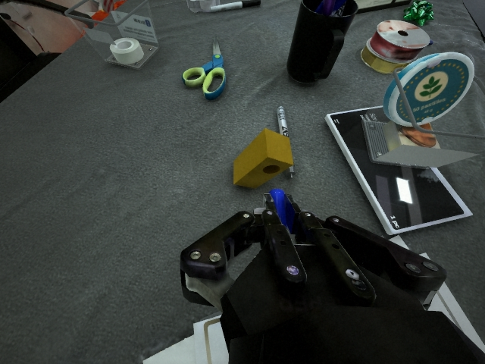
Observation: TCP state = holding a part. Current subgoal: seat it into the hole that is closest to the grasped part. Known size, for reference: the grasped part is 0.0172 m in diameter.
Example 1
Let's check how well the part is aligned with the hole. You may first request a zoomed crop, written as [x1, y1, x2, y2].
[250, 140, 350, 240]
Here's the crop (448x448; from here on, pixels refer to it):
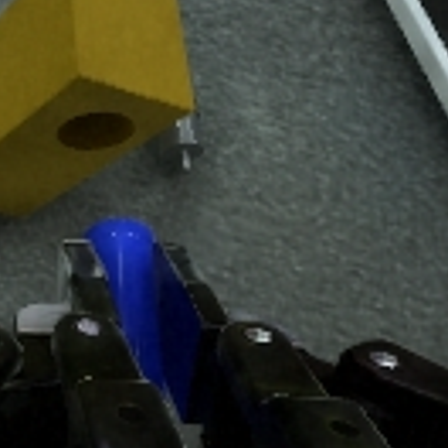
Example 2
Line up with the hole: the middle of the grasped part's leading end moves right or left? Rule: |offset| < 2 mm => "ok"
Left
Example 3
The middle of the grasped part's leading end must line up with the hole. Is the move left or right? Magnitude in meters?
0.003 m left
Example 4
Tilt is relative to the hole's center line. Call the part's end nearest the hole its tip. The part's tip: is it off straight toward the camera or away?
Away, by 10°.
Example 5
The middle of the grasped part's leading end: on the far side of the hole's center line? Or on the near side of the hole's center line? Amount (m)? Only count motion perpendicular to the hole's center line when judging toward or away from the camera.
0.007 m to the far side
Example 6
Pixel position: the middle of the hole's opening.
x=95, y=132
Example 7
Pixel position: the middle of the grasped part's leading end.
x=117, y=235
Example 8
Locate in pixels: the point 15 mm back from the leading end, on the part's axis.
x=121, y=292
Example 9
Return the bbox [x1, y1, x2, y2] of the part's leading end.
[81, 217, 154, 252]
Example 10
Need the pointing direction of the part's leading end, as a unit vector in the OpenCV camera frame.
[0.05, -0.83, 0.55]
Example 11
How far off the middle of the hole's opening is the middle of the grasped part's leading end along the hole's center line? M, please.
0.025 m
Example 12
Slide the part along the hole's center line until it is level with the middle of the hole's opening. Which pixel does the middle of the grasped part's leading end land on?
x=107, y=144
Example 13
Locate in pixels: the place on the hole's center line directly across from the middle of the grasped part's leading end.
x=104, y=226
